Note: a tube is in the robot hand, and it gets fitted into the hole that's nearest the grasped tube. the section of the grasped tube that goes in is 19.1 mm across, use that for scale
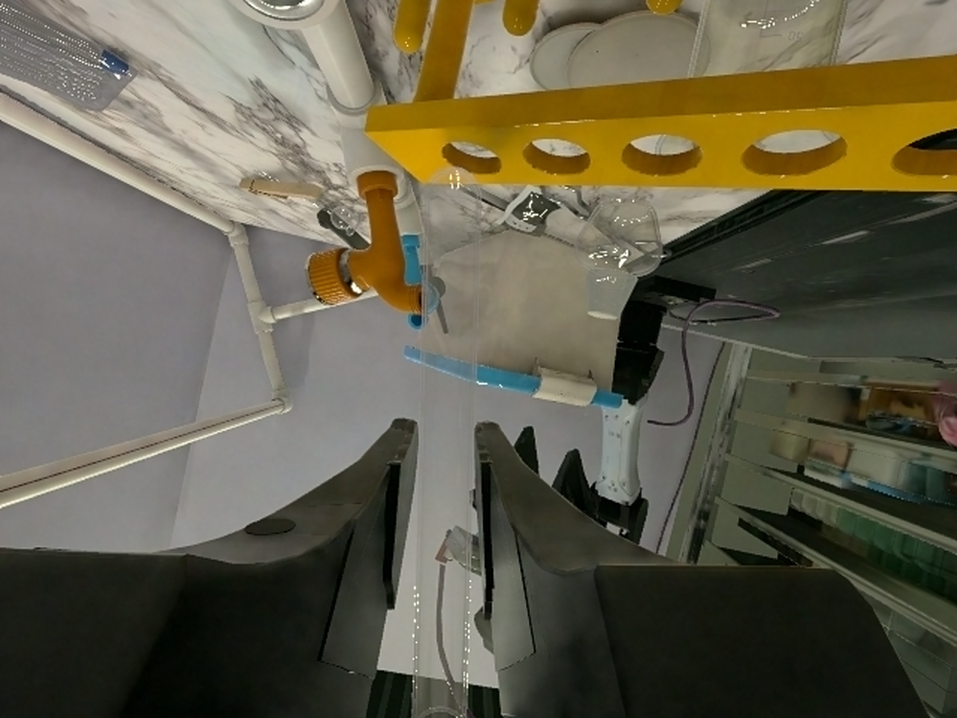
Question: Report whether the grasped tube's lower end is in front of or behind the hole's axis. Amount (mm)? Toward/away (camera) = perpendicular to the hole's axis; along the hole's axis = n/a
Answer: In front, 6 mm

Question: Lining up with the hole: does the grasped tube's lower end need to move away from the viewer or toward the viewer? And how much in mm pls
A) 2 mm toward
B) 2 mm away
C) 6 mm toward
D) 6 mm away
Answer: D

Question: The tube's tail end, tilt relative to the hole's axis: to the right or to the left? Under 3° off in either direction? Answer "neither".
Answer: Right

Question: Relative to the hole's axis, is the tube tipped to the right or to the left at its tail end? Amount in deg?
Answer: Right, 11°

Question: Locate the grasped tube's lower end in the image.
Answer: (453, 169)

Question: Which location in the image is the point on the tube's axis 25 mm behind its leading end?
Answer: (451, 242)

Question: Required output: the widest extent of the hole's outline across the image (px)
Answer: 61 px

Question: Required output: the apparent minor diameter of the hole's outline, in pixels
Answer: 28 px

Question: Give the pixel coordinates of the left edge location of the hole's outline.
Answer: (441, 151)

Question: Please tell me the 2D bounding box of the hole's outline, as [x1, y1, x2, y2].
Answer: [441, 142, 501, 174]

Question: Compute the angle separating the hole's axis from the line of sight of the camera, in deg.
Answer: 65°

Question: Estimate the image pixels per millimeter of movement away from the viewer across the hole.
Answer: 1.3

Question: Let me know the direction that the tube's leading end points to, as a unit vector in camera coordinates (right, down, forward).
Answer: [0.03, -1.00, -0.03]

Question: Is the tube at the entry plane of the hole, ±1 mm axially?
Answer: No

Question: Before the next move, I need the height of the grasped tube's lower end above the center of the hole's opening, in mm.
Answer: 8 mm

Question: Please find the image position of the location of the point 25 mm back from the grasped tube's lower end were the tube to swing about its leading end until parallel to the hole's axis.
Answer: (438, 239)

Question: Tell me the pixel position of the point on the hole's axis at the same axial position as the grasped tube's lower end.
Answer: (467, 180)

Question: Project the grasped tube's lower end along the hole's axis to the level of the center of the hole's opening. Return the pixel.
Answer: (458, 147)
